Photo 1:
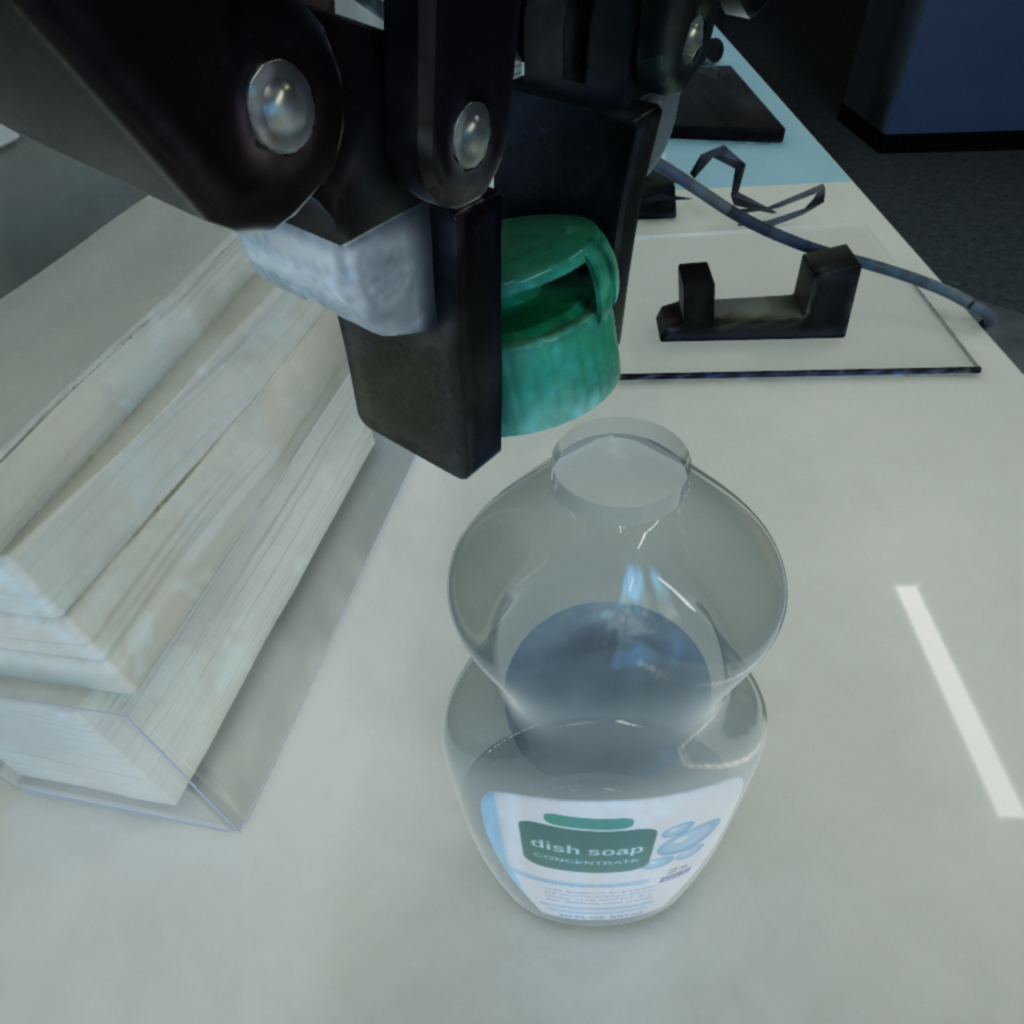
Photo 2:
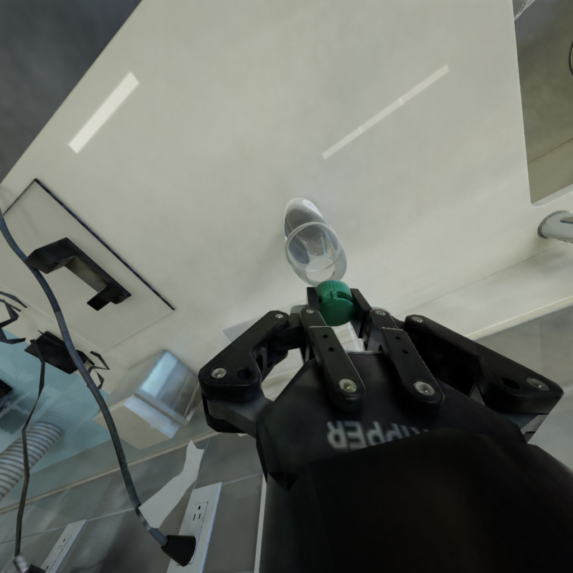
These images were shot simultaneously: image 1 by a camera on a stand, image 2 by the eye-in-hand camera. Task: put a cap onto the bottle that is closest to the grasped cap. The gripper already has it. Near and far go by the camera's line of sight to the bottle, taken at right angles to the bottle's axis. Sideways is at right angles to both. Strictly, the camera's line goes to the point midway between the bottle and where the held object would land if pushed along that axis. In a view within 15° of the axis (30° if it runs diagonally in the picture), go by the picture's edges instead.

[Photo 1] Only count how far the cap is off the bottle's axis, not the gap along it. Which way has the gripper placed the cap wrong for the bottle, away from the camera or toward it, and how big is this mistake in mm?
Away from the camera, 0.6 mm.

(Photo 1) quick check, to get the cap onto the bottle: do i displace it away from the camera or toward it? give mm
toward the camera, 0.6 mm

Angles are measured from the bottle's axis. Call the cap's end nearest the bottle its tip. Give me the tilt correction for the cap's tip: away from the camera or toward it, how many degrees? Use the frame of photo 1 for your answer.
Away from the camera, 6°

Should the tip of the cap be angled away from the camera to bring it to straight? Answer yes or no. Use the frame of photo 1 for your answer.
yes

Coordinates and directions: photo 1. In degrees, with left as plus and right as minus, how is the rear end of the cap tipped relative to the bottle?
+9°

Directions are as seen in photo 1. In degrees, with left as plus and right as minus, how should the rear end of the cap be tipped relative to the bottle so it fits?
-9°
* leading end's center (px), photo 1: (524, 384)
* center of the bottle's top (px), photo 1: (619, 477)
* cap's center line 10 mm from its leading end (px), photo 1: (510, 323)
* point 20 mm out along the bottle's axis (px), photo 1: (626, 379)
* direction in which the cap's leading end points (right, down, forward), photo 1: [0.21, 0.77, 0.61]
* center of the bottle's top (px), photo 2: (319, 269)
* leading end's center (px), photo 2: (331, 294)
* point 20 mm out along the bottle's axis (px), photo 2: (323, 279)
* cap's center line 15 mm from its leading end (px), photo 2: (333, 308)
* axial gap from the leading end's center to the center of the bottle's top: 18.9 mm
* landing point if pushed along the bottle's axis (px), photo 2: (327, 283)
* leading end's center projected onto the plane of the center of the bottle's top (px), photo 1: (530, 475)

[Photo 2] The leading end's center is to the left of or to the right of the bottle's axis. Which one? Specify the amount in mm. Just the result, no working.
2.6 mm right

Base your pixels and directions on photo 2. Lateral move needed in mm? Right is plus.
-2.6 mm

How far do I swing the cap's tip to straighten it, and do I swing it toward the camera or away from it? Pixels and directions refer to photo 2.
10°, away from the camera

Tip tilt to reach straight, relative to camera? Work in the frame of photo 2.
10° away from the camera.
